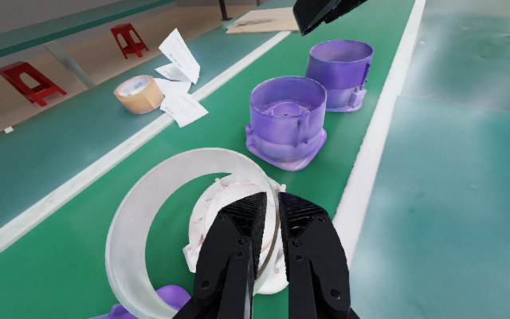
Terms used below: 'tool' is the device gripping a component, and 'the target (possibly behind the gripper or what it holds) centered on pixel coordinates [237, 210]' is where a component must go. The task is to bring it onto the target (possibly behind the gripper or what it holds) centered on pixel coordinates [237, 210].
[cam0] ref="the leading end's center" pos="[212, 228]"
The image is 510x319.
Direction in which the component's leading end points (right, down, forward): [0.04, 0.58, 0.81]
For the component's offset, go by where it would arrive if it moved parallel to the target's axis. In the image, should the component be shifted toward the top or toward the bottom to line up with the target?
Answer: Toward the top
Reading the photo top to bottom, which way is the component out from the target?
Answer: Toward the bottom
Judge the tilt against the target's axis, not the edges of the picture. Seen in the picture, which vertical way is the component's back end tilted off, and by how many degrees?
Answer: Down, 2.9°
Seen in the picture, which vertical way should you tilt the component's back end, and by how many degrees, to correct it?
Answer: Up, 2.9°
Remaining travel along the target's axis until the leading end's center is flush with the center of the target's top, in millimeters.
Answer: Can't tell exactly from this far: probably 0 to 20 mm. A closer look would help.
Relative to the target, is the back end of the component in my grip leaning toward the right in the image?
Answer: Yes
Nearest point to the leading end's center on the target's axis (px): [234, 204]
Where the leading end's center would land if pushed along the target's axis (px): [217, 232]
